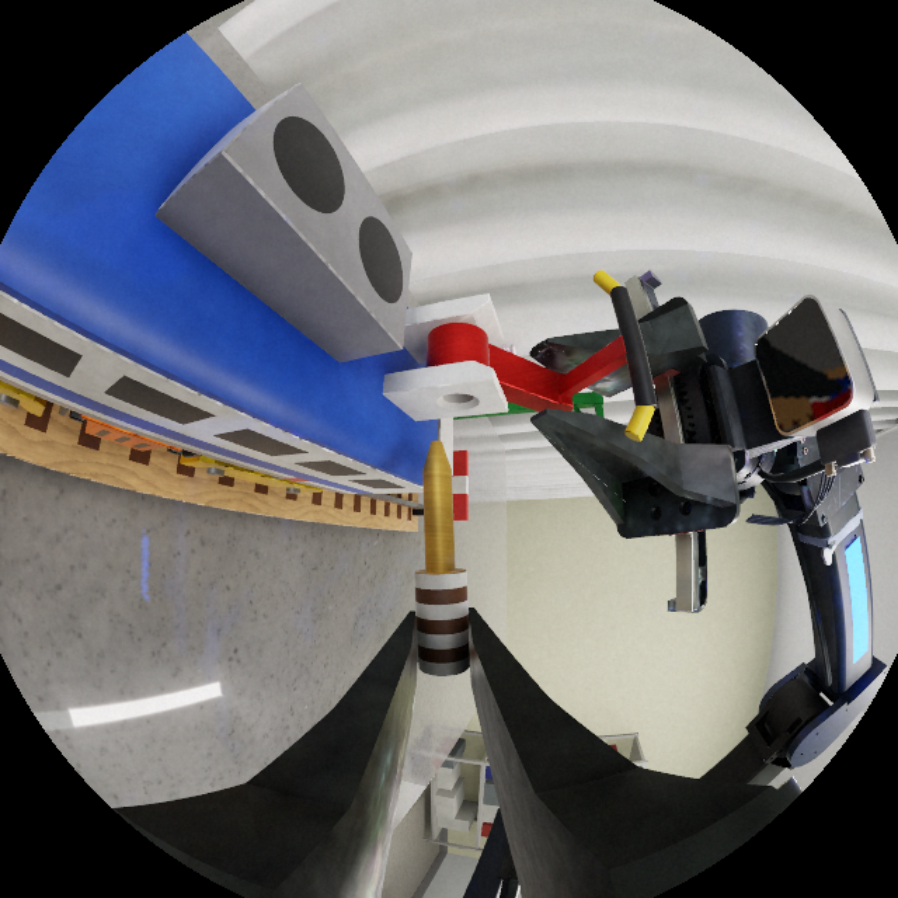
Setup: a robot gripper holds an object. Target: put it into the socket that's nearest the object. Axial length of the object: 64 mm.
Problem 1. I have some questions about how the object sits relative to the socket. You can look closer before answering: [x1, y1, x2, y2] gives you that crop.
[360, 380, 550, 570]
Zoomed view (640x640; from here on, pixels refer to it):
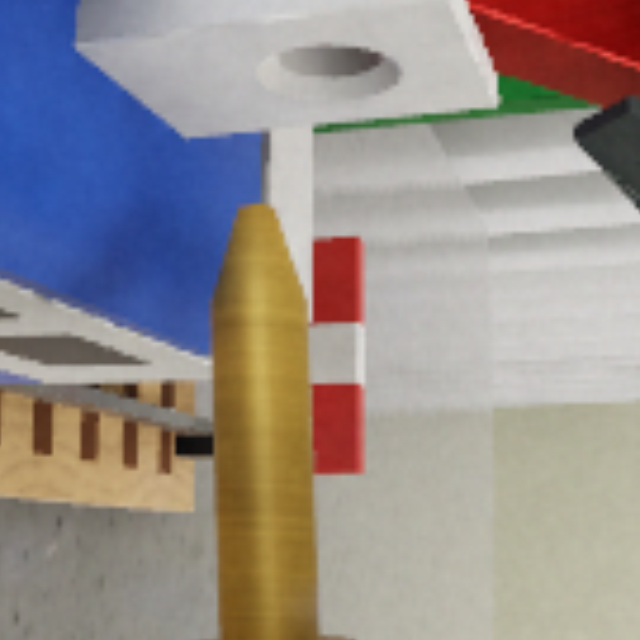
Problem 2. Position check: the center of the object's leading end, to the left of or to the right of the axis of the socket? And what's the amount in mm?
left, 5.6 mm
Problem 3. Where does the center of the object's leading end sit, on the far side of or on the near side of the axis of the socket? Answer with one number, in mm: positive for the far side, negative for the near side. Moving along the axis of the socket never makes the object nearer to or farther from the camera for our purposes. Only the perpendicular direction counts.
+7.3
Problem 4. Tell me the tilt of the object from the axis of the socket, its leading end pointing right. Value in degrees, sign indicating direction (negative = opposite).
-4
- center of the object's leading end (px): (256, 209)
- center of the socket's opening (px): (330, 72)
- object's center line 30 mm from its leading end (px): (267, 575)
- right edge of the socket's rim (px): (394, 75)
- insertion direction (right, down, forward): [0.03, -0.97, 0.25]
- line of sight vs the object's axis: 75 deg
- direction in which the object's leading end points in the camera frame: [-0.04, -0.97, 0.25]
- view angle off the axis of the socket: 67 deg
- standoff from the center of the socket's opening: 9.5 mm
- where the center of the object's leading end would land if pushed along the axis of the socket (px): (261, 102)
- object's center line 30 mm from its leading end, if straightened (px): (241, 575)
